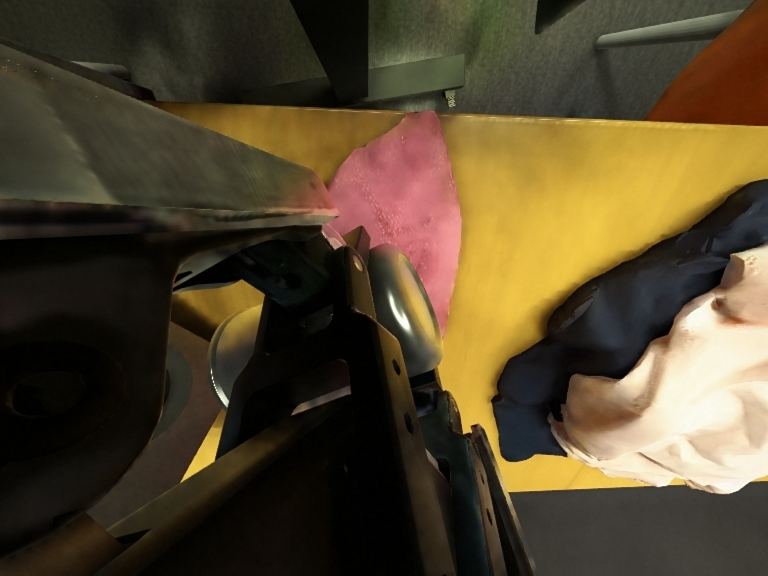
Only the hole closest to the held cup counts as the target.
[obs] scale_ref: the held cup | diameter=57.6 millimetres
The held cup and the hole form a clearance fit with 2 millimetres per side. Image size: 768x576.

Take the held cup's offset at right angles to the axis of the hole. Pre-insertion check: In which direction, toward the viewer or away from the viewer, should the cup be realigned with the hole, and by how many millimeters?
Toward the viewer, 27 mm
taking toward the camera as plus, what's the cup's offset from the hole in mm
-27 mm
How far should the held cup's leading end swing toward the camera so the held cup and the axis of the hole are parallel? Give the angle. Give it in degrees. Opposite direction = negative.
-9
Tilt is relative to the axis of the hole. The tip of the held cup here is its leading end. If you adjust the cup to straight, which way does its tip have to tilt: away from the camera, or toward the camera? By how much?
Away from the camera, 9 degrees
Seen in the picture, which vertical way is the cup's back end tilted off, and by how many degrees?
Up, 10°
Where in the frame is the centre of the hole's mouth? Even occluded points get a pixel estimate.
[128, 392]
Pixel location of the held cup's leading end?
[266, 362]
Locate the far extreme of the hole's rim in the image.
[192, 381]
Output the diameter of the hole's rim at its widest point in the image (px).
166 px
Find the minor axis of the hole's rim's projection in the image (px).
110 px
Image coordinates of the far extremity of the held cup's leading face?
[305, 358]
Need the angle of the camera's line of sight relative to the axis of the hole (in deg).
14°
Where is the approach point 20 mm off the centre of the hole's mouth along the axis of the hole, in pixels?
[141, 390]
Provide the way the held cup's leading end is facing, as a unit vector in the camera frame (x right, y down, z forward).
[-0.87, 0.39, 0.29]
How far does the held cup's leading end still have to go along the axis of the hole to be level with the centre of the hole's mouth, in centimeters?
Unclear from nearly end-on: probably 7.8 to 10 cm. A look from the side would settle it.
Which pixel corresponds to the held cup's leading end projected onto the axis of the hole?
[204, 382]
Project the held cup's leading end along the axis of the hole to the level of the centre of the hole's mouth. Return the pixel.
[186, 376]
